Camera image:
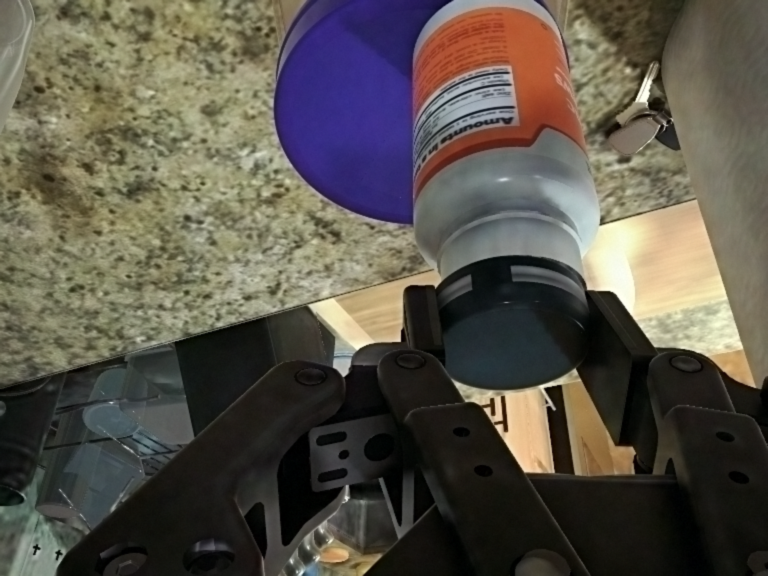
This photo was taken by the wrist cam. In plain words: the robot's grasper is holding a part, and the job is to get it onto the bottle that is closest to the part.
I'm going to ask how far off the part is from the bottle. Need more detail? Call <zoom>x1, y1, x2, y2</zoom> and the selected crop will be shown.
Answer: <zoom>320, 170, 610, 460</zoom>
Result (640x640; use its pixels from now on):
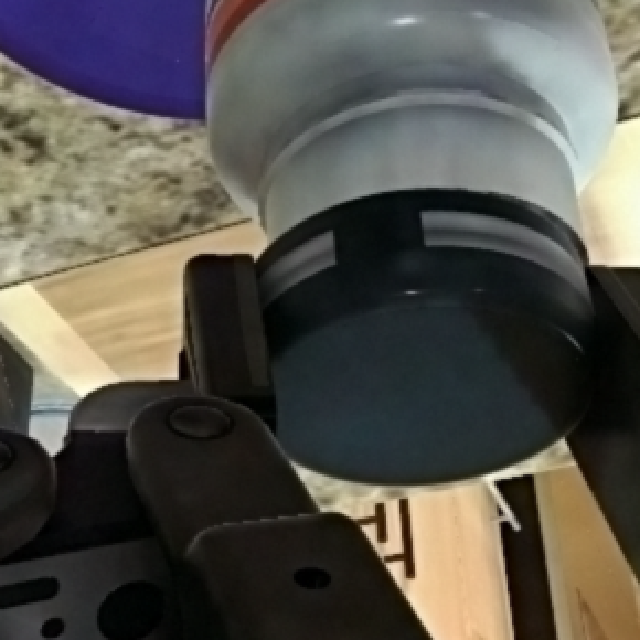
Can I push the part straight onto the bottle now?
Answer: Not yet. Swing the part's tail end 2 degrees farther from the camera, pivoting on its leading end. Move the part 2.2 mm right. Then push it straight on.
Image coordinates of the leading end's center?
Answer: [408, 299]
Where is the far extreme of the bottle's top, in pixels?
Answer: [435, 372]
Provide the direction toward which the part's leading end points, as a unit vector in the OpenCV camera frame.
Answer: [0.01, -0.78, 0.63]
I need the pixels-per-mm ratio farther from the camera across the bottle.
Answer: 5.0
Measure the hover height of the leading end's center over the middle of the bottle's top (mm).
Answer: 1.6 mm
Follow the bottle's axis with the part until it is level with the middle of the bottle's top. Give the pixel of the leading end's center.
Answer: [407, 287]
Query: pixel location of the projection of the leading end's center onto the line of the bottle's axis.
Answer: [428, 299]
